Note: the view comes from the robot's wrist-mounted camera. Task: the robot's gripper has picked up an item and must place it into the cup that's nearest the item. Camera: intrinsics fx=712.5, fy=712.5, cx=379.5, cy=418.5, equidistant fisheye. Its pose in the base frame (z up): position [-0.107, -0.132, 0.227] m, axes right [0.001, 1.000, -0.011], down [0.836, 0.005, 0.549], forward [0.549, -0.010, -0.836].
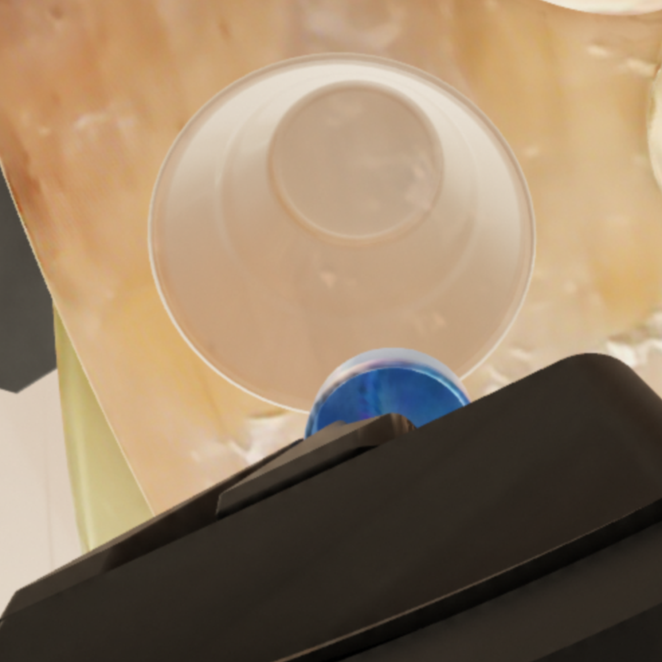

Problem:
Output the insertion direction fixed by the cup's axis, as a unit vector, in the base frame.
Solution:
[0.00, 0.00, -1.00]
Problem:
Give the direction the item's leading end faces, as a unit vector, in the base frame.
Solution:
[0.27, 0.00, -0.96]
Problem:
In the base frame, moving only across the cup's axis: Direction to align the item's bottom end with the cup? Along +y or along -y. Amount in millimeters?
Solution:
-y, 10.4 mm
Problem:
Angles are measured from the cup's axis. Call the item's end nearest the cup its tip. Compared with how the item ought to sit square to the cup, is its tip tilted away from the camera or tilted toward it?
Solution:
Away from the camera
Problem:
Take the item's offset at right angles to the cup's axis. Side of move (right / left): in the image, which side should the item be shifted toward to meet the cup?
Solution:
Left
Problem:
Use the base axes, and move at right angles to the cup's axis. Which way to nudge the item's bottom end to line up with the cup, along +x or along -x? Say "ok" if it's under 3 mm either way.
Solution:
-x
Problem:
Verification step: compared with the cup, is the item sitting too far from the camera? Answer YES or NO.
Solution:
YES
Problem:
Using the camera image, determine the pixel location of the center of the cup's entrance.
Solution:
[338, 252]
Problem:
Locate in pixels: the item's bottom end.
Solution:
[392, 427]
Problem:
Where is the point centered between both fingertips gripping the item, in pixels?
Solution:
[333, 458]
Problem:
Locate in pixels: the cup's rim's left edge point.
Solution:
[152, 245]
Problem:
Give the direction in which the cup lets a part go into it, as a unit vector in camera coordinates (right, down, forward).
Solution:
[0.01, -0.55, 0.84]
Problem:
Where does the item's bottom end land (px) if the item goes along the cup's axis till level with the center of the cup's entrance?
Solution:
[392, 409]
